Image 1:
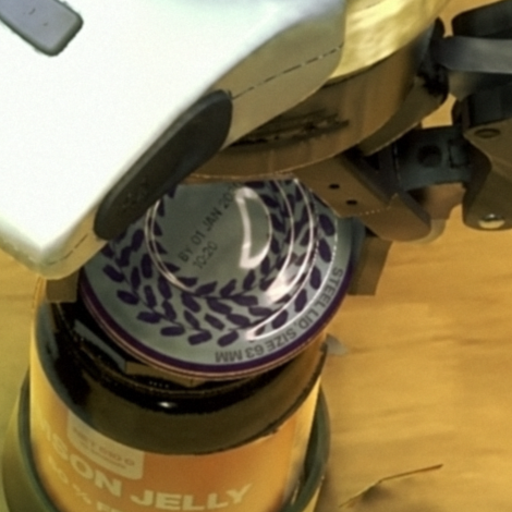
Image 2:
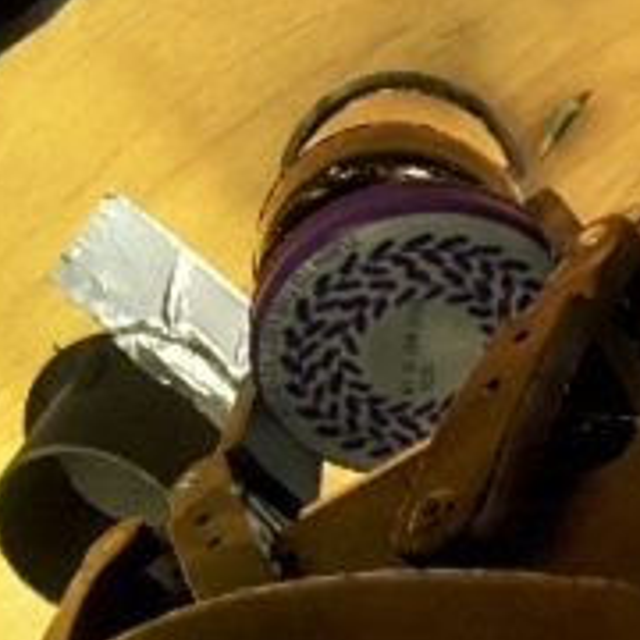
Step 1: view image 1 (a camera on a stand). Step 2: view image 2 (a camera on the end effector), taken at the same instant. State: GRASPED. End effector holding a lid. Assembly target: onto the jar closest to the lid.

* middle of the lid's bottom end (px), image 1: (213, 236)
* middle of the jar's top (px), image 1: (185, 257)
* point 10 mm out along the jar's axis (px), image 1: (187, 238)
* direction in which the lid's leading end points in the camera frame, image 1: [-0.03, 0.19, 0.98]
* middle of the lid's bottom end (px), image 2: (416, 330)
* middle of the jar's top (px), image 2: (390, 312)
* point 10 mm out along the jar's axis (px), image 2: (388, 329)
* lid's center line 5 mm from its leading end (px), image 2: (419, 345)
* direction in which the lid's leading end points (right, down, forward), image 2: [-0.15, -0.52, 0.84]
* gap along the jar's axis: 14.5 mm
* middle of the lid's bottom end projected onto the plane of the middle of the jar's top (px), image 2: (416, 305)
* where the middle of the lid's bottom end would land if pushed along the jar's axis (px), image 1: (210, 264)
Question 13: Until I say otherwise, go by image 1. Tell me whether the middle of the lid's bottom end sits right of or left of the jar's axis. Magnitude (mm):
5.8 mm right
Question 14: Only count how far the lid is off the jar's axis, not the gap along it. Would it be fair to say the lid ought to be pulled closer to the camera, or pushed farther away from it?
pushed
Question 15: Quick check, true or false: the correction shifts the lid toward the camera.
False
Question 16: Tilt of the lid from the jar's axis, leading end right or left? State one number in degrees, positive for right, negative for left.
-2
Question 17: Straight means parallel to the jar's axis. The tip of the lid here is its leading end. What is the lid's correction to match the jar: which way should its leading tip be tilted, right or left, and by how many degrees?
Right, 2 degrees
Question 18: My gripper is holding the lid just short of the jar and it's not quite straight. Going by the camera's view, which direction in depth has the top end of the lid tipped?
Toward the camera
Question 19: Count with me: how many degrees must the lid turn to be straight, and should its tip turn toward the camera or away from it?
16 degrees, toward the camera.
